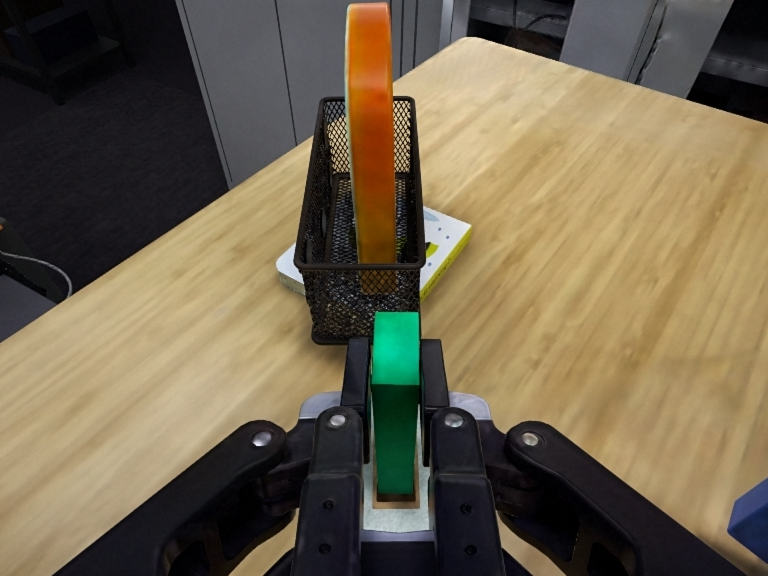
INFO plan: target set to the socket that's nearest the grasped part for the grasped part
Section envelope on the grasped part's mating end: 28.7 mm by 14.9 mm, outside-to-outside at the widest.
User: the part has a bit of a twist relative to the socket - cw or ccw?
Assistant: cw
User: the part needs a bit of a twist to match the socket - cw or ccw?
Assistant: ccw
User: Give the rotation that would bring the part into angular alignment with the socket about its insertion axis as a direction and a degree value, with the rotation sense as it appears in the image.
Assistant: anticlockwise 1.8 deg
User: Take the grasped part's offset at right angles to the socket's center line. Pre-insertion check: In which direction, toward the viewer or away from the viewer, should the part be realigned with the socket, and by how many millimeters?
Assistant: Toward the viewer, 1.7 mm
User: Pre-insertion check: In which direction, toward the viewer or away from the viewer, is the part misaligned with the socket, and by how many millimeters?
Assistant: Away from the viewer, 1.7 mm
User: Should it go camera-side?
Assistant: Yes.
